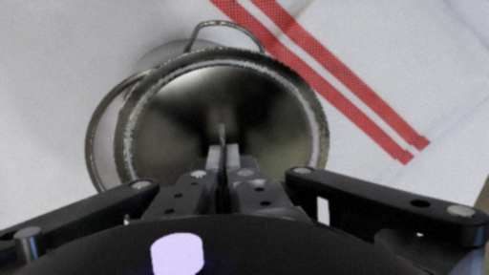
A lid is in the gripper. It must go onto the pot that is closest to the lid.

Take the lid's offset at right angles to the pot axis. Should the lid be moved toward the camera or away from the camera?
away from the camera

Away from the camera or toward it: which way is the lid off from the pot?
toward
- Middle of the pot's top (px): (188, 162)
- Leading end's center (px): (223, 152)
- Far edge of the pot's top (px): (187, 240)
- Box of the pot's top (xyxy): [84, 62, 288, 239]
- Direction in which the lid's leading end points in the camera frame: [-0.09, -0.43, 0.90]
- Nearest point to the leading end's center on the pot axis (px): (188, 163)
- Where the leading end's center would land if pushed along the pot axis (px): (223, 150)
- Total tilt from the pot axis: 1°
